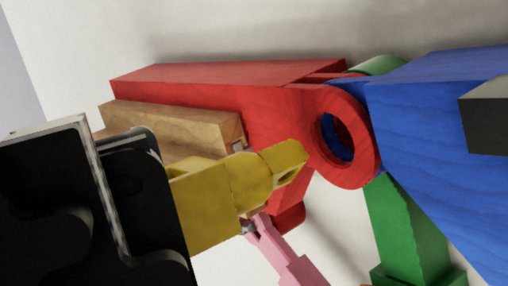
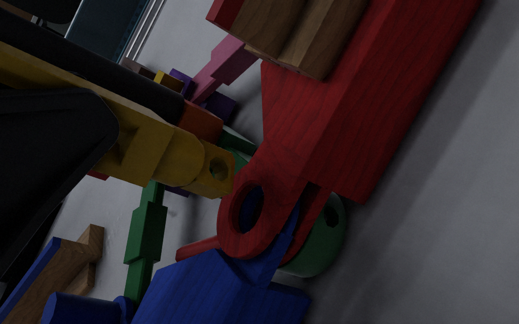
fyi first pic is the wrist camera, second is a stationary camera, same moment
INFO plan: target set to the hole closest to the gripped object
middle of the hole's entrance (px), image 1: (331, 140)
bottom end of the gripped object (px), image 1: (298, 157)
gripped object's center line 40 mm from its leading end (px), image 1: (192, 203)
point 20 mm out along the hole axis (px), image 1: (285, 165)
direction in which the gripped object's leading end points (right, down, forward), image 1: [0.81, -0.32, 0.49]
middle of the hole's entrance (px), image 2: (245, 207)
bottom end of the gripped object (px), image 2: (228, 178)
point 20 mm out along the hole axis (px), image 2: (197, 189)
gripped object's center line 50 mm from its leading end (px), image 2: (89, 123)
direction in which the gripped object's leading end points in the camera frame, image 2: [0.73, 0.33, 0.60]
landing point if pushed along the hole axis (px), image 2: (251, 187)
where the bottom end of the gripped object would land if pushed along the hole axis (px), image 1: (319, 146)
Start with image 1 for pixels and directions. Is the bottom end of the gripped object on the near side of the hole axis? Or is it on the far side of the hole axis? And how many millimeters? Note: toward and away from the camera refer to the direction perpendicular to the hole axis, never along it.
far side, 7.2 mm
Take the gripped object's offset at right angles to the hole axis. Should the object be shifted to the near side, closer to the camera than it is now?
Yes
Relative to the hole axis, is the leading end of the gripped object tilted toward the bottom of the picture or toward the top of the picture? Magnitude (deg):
down, 4°
